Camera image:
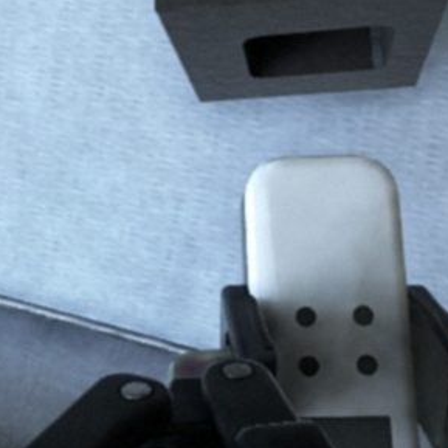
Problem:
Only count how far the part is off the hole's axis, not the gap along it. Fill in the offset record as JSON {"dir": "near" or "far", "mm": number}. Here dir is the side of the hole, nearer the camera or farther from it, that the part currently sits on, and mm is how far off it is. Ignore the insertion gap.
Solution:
{"dir": "far", "mm": 1.5}
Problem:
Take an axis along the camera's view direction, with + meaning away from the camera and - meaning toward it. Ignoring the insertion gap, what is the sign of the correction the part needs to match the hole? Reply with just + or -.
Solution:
-
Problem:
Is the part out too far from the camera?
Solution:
Yes
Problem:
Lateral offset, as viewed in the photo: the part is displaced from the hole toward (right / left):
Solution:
Left
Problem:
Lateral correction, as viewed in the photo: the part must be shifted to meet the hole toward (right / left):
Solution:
Right
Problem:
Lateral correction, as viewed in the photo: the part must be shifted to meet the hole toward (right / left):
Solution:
Right
